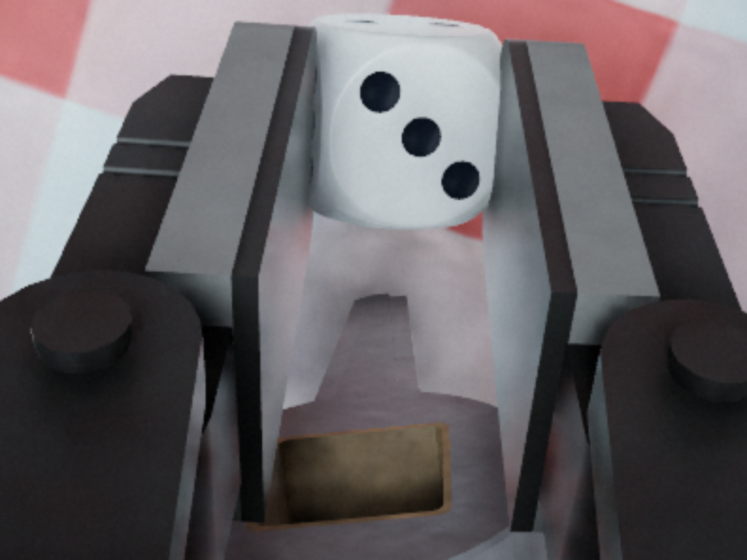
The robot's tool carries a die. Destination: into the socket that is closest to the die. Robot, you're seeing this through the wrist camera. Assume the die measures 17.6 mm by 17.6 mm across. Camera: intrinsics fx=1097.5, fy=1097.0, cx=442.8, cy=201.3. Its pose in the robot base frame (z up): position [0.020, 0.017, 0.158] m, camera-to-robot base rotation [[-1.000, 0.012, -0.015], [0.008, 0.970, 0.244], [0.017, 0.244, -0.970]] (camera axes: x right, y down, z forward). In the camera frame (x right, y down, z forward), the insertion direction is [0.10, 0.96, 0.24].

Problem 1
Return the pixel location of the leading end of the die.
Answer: (392,206)

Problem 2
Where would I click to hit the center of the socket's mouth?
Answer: (355,472)

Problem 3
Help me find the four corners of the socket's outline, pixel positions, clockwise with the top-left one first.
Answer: (279,440), (442,425), (443,510), (253,527)

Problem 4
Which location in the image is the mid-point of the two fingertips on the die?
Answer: (401,166)

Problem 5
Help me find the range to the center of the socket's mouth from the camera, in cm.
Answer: 11.8 cm

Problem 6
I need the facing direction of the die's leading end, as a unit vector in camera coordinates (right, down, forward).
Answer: [-0.07, 0.96, 0.26]

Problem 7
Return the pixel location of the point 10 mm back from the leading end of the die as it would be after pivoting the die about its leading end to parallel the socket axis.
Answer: (381,104)

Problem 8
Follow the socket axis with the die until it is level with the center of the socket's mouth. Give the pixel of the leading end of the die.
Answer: (421,469)

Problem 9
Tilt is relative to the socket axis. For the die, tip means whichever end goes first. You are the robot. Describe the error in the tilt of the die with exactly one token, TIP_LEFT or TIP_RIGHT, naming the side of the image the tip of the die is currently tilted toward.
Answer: TIP_LEFT

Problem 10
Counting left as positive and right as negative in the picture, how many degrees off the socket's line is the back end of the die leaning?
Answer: -9°

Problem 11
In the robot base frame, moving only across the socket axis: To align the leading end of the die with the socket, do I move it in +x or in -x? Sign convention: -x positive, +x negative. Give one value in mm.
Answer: -6.9

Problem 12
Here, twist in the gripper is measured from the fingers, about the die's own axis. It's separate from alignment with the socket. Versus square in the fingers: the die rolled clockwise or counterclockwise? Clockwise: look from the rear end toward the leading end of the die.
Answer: Counterclockwise

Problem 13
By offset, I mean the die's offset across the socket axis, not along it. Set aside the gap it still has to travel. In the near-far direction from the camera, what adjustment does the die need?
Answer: Move it farther from the camera.

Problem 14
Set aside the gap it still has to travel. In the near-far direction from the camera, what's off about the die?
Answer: It's too near the camera.

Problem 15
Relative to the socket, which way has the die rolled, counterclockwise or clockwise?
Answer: Counterclockwise

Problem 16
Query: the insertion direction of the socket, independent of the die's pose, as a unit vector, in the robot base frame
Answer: [-0.09, 1.00, 0.00]

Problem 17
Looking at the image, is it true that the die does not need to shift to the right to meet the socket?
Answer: Yes

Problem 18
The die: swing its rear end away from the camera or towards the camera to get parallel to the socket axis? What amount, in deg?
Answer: 2° away

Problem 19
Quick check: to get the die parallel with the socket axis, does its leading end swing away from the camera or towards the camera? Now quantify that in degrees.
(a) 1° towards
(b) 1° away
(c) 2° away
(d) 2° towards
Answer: d

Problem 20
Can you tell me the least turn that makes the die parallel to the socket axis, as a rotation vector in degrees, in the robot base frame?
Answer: [1, 0, 9]

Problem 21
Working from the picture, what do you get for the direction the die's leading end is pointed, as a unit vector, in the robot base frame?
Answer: [0.08, 1.00, -0.02]

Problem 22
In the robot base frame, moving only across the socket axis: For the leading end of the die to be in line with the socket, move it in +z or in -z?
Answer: -z
